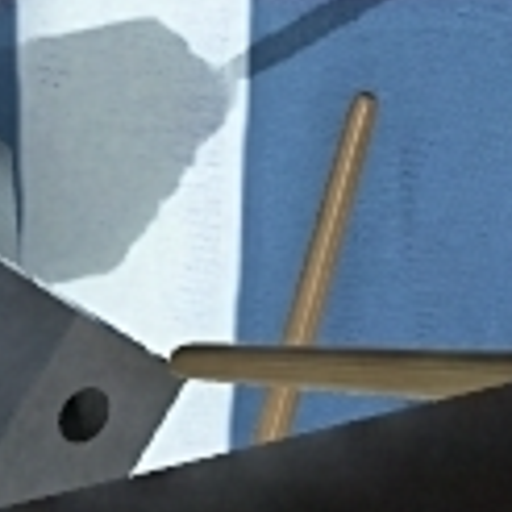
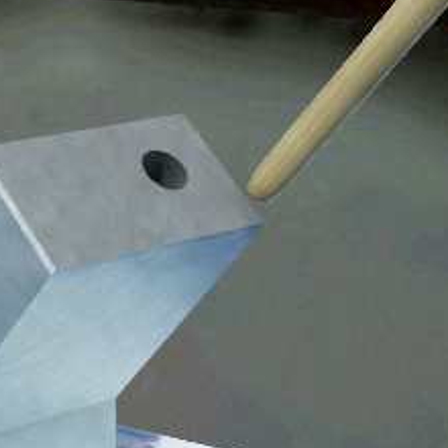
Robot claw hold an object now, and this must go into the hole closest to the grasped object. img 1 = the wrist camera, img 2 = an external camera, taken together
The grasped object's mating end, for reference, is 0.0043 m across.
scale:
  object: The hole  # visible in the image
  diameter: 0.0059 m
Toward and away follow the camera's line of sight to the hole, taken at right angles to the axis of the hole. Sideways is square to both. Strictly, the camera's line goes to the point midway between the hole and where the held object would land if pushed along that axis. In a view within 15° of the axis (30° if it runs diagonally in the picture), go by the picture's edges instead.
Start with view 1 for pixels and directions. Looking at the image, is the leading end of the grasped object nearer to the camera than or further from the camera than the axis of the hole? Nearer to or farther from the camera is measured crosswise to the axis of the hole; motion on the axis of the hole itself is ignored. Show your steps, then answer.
View 1: leading end at x=176, y=360, hole at x=84, y=415
View 2: leading end at x=255, y=197, hole at x=165, y=170
Let g be the gap along the axis, d the offset away from view 1's camera, and s the offset downward in view 1
s ≈ -9.5 mm
In view 1 it looks 4.6 mm out along the axis: 0.62 g + 0.79 d + 0.02 s = 4.6
In view 2 it looks 3.5 mm out along the axis: 0.79 g - 0.33 d - 0.52 s = 3.5
Solving: g = 0.5 mm, d = 5.6 mm
Answer: further
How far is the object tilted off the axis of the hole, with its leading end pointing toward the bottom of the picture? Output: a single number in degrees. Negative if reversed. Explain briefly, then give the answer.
Leading end at x=176, y=360
30 mm back along its center line: x=357, y=370
If it were straight, that would be at x=344, y=465
The difference has a component of 86.0 px toward the top of the picture
At about 10.86 px/mm, that's 86.0 / 10.86 = 7.9 mm
Its rear end leans asin(7.9 / 30) = 15° that way, so its leading end points toward the bottom of the picture
Answer: 15
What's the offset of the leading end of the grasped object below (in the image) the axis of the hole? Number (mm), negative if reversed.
-9.5
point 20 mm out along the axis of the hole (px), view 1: x=189, y=488
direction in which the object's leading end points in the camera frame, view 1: [-0.70, 0.15, 0.70]
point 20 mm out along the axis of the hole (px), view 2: x=256, y=48
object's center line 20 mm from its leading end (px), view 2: x=369, y=64
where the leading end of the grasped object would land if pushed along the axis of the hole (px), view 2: x=252, y=200
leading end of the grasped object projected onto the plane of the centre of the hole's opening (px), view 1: x=174, y=358
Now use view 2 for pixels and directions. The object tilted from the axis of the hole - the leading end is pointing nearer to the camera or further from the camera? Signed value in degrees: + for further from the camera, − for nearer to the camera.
-17
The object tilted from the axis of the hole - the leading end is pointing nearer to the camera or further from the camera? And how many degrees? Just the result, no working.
nearer, 17 degrees
